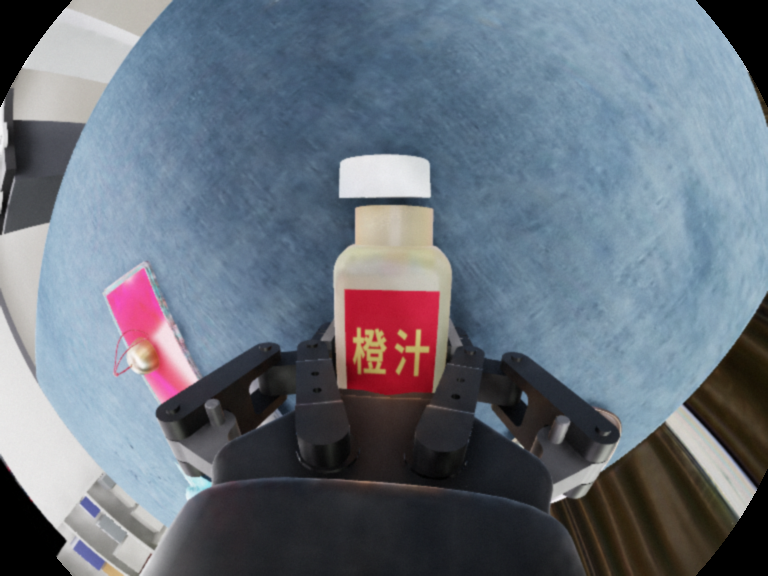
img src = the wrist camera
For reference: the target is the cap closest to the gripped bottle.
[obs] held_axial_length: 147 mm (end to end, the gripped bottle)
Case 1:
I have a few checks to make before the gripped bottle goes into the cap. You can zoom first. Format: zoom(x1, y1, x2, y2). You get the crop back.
zoom(250, 180, 570, 500)
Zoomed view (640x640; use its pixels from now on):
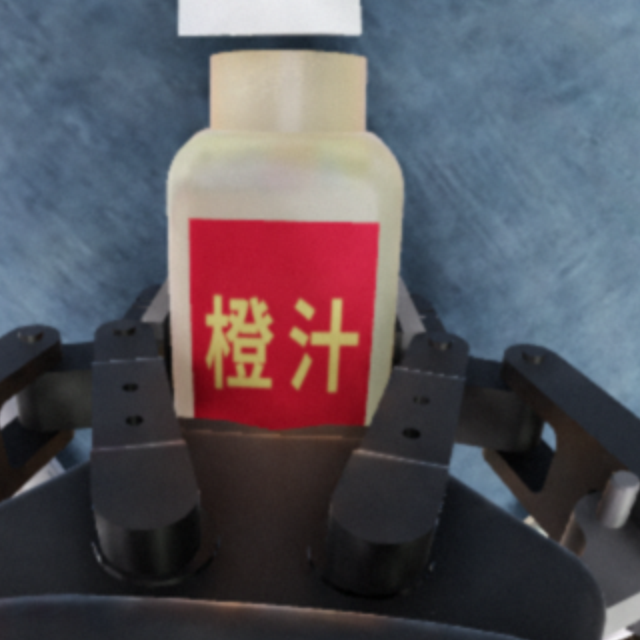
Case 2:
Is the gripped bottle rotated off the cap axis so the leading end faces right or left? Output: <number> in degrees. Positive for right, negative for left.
+1
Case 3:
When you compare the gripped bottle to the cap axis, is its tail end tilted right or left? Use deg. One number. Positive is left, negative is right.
+1
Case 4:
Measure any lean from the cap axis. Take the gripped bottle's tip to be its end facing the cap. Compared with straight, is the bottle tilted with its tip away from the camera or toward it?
It's tilted with its tip away from the camera.
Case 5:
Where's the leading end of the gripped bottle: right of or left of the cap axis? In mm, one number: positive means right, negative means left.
+4.1
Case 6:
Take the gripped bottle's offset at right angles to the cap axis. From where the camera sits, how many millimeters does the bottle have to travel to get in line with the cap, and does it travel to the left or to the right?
4.1 mm, to the left
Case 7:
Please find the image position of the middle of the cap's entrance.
[269, 33]
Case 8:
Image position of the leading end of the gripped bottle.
[288, 57]
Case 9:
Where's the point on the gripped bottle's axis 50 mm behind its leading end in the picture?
[284, 273]
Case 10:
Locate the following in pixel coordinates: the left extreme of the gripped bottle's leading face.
[211, 57]
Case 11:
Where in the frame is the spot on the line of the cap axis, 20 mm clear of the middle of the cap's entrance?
[270, 123]
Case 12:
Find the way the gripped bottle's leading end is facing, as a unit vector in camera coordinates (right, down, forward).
[0.01, -0.98, -0.18]
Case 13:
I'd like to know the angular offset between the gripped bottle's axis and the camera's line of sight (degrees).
85°
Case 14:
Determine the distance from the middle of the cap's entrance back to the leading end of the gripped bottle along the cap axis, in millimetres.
5.4 mm
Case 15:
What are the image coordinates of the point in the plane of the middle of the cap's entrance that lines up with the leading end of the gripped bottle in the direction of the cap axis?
[288, 33]
